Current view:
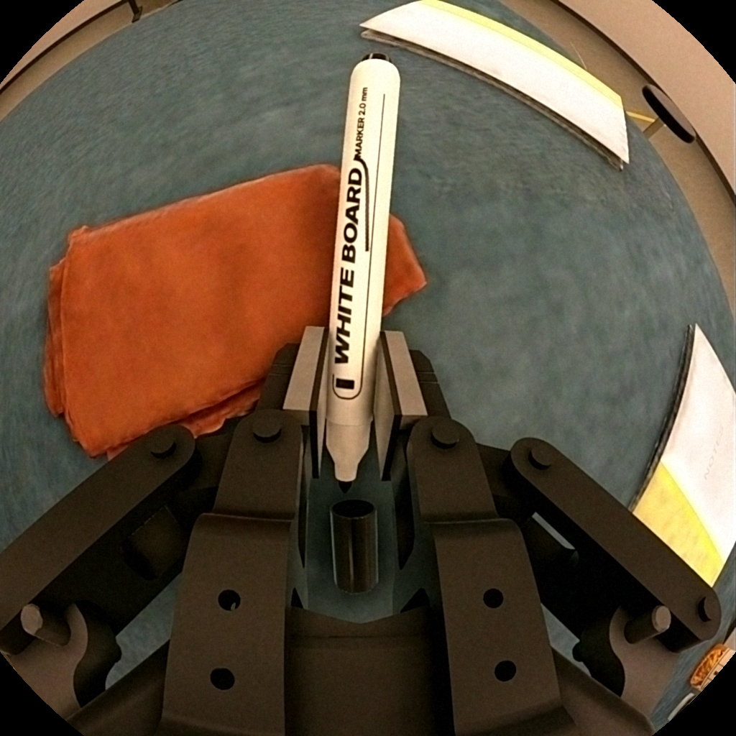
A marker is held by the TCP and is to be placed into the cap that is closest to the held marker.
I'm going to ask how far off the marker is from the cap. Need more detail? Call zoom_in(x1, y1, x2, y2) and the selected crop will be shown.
zoom_in(280, 400, 420, 540)
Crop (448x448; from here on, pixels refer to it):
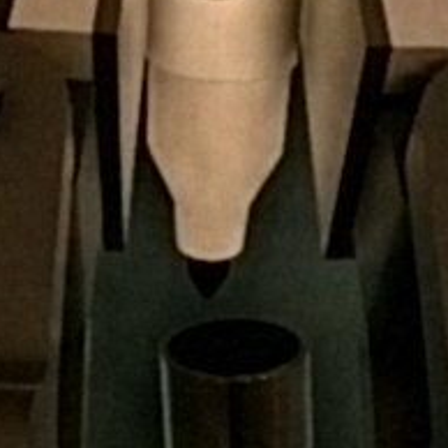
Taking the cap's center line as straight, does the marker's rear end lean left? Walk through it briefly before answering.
Leading end at (207, 293)
30 mm back along its center line: (222, 15)
If it were straight, that would be at (198, 2)
The difference has a component of 24.4 px right
At about 10.66 px/mm, that's 24.4 / 10.66 = 2.3 mm
Its rear end leans asin(2.3 / 30) = 4° that way, so its leading end points left
Final answer: no
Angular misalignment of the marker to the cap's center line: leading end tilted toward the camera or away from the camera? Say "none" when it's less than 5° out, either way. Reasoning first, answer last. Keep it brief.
If it were straight, the marker would be seen about 67° from end-on
It's seen about 57° from end-on
Its rear end leans 67 - 57 = 10° toward the camera, so its leading end points away from the camera
Final answer: away
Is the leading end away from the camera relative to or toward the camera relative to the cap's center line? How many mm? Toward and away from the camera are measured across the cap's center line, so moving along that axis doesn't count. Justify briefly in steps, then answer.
Leading end at (207, 293), cap at (233, 345)
Gap along the axis ≈ 5.1 mm
Pushed straight in, it lands at (208, 337)
Its miss has a component of 9.1 px away from the camera
Scale that way ≈ 4.08 px/mm
Offset = 9.1 / 4.08 = 2.2 mm
Final answer: away, 2.2 mm
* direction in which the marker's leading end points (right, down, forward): [-0.07, 0.98, 0.19]
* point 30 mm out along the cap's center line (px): (225, 57)
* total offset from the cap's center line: 3.4 mm
